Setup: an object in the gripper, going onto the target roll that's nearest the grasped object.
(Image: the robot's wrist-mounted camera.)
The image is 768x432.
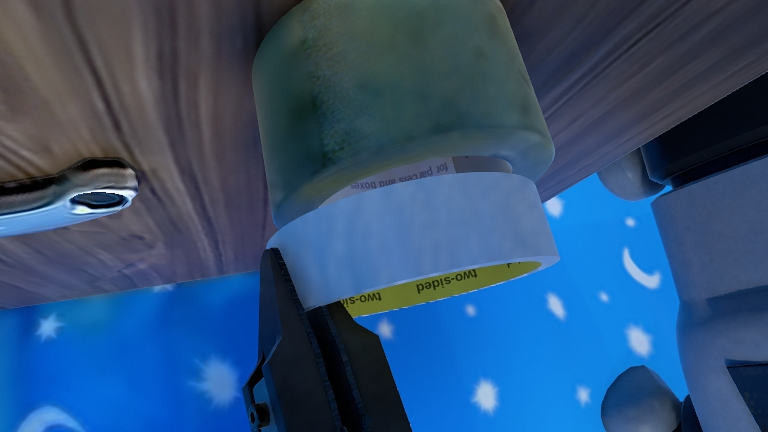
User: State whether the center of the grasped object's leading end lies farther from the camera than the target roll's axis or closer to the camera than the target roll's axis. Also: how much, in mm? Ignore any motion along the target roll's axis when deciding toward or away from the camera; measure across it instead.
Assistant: Closer, 23 mm
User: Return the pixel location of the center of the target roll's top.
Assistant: [414, 201]
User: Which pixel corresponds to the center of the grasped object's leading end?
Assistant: [402, 228]
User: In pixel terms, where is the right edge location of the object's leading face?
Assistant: [533, 197]
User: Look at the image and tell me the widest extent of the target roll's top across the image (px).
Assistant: 289 px
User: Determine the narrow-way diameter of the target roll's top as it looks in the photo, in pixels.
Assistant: 88 px
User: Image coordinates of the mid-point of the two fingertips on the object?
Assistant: [281, 245]
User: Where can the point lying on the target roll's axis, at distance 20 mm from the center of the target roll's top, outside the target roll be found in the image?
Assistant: [425, 247]
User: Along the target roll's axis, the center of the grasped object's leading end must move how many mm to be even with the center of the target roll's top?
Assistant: 16 mm
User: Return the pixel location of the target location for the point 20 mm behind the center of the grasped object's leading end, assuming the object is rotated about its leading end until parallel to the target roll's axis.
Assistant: [415, 283]
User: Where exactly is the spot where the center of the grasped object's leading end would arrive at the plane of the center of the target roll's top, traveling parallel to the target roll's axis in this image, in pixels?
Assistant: [392, 188]
